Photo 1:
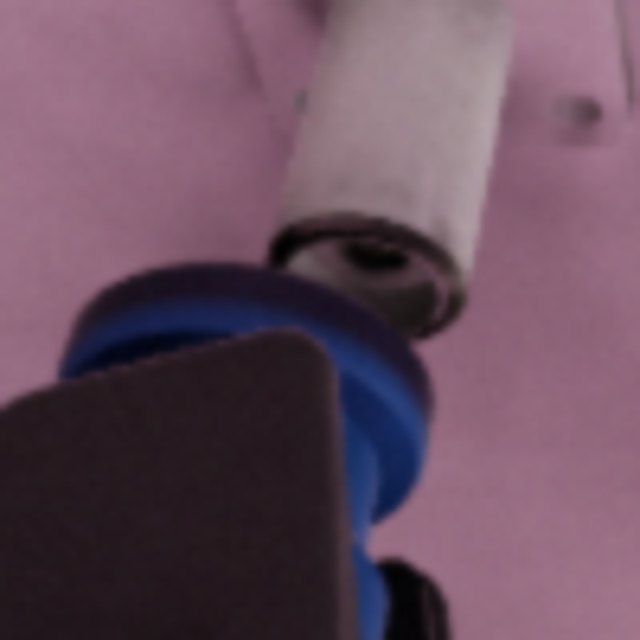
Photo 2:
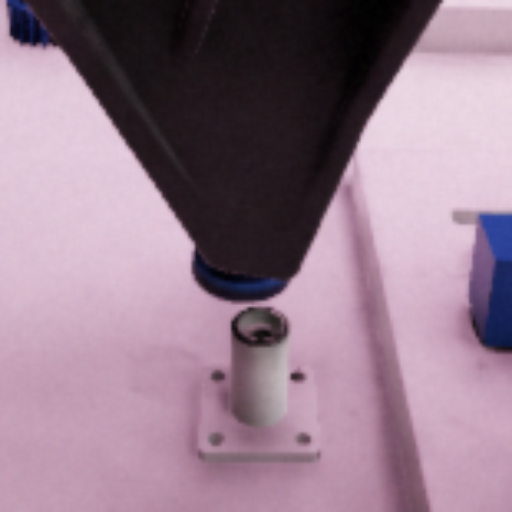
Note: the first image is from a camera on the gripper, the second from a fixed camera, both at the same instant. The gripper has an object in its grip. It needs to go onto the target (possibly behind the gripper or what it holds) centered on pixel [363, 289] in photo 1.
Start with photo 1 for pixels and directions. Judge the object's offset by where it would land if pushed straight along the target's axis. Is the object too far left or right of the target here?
left
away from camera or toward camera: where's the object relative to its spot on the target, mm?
toward camera, 2.0 mm
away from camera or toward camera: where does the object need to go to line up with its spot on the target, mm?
away from camera, 2.0 mm
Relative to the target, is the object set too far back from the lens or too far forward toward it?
Too far forward toward the lens, 2.0 mm.
